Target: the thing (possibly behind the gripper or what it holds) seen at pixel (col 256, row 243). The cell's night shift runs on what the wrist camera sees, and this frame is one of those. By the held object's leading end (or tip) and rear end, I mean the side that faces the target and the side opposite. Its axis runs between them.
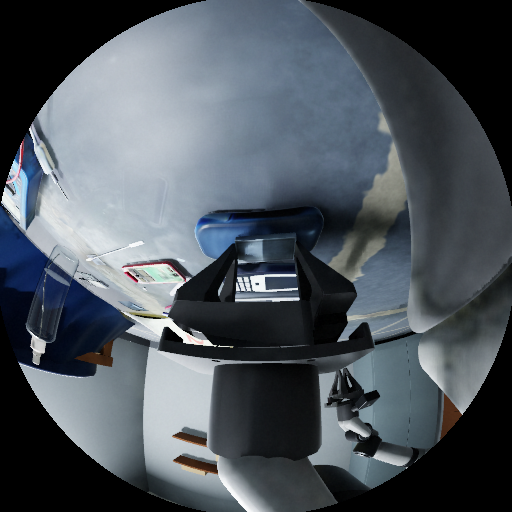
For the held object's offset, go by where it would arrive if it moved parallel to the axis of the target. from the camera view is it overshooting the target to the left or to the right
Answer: to the right
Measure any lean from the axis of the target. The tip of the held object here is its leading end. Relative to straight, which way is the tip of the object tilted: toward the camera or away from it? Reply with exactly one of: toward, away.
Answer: away
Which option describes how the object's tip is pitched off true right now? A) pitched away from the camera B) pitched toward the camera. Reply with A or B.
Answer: A
